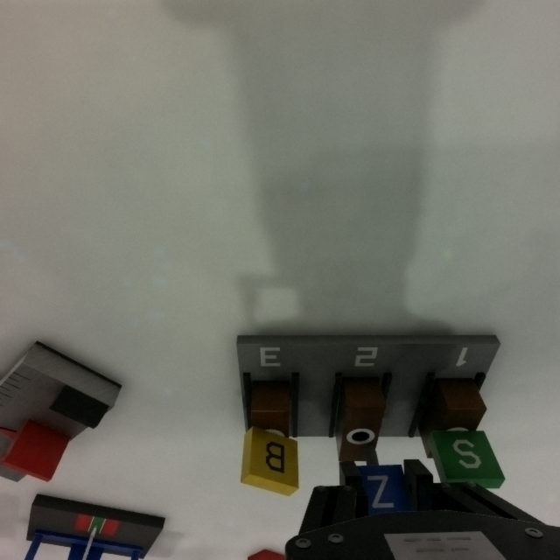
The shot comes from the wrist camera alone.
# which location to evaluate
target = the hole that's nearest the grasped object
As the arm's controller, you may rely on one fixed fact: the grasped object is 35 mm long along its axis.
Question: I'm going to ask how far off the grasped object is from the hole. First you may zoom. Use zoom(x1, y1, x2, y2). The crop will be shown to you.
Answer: zoom(320, 400, 430, 510)
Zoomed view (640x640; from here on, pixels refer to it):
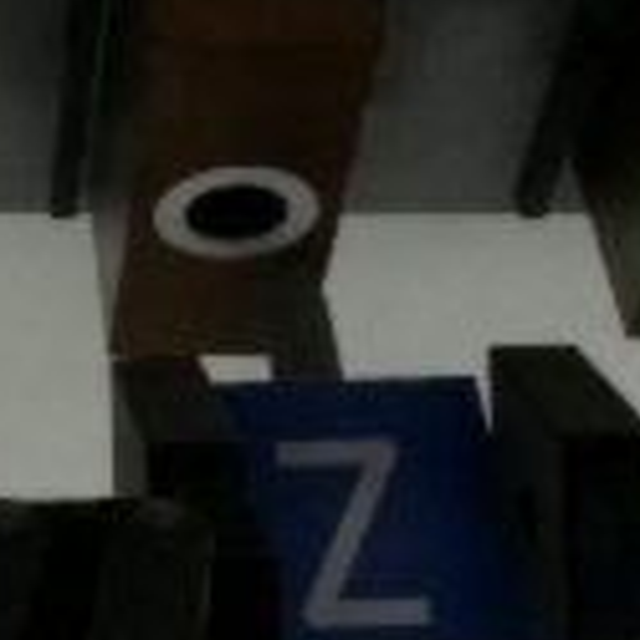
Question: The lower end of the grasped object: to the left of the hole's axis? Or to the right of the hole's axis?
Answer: Right
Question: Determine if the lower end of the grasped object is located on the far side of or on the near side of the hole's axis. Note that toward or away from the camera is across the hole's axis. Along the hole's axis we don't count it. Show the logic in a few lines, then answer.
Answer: Leading end at [286, 273], hole at [236, 212]
Gap along the axis ≈ 0.9 mm
Pushed straight in, it lands at [285, 264]
Its miss has a component of 57.0 px to the far side
Scale that way ≈ 6.26 px/mm
Offset = 57.0 / 6.26 = 9.1 mm
Answer: Far side
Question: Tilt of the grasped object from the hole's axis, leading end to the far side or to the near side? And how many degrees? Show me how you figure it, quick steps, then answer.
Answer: If it were straight, the grasped object would be seen about 61° from end-on
It's seen about 65° from end-on
Its back end leans 65 - 61 = 4° to the far side, so its leading end points to the near side
Answer: 4° to the near side
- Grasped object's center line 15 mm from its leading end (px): [321, 449]
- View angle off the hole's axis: 59°
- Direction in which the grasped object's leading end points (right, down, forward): [-0.02, -0.66, 0.75]
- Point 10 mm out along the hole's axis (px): [255, 323]
